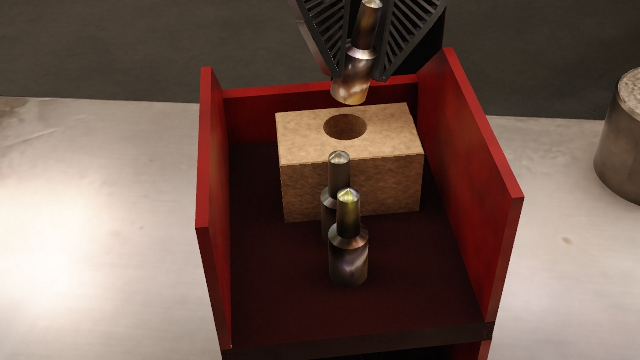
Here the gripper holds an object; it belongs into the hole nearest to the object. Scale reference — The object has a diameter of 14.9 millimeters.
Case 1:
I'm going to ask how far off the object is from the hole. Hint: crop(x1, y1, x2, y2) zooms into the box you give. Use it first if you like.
crop(230, 0, 460, 230)
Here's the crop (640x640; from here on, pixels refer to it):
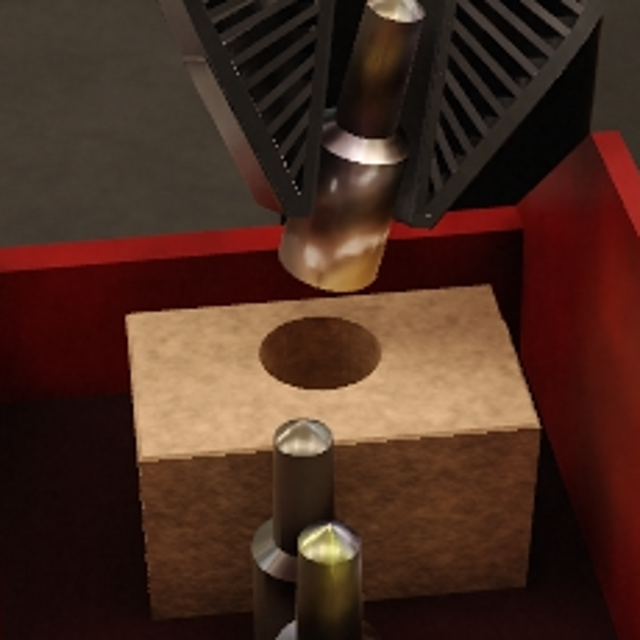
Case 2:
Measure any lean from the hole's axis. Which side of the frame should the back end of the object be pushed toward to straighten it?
Left
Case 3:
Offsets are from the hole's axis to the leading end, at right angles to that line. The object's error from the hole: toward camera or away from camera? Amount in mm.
Away from camera, 6.1 mm.
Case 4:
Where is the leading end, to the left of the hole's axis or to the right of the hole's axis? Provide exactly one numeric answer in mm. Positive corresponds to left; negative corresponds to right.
-1.2
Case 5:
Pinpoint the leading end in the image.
[328, 261]
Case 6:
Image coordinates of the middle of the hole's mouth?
[320, 352]
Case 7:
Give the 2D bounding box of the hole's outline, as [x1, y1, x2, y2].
[259, 316, 381, 390]
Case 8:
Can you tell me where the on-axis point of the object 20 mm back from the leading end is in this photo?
[358, 145]
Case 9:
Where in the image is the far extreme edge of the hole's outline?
[320, 316]
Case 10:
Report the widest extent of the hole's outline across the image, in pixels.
122
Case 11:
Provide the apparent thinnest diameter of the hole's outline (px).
74
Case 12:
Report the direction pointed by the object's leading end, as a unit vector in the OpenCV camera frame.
[-0.19, 0.74, 0.64]
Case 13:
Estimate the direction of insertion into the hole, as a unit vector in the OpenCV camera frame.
[0.03, 0.75, 0.66]
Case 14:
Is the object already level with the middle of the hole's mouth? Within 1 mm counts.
no
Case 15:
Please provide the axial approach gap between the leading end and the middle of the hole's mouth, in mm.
12.3
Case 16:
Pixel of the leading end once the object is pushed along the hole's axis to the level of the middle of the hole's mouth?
[327, 328]
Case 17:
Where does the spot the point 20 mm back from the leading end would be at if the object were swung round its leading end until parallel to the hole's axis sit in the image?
[328, 143]
